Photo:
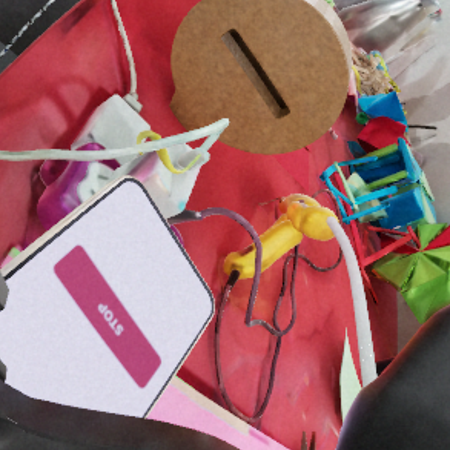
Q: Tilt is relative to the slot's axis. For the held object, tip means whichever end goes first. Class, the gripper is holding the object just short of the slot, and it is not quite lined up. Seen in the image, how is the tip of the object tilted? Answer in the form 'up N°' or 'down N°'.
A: down 6°

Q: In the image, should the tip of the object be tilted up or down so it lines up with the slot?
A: up

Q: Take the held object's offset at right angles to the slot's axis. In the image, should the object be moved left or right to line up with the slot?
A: Left

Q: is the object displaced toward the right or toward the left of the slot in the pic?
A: toward the right

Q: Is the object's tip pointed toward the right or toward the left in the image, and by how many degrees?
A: Toward the right, 5°

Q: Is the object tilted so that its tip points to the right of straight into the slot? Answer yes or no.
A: yes

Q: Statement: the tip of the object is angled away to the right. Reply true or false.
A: true

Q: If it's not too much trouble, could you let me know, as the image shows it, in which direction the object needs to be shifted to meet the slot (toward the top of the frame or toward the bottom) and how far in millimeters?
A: Toward the top of the frame, 5.2 mm
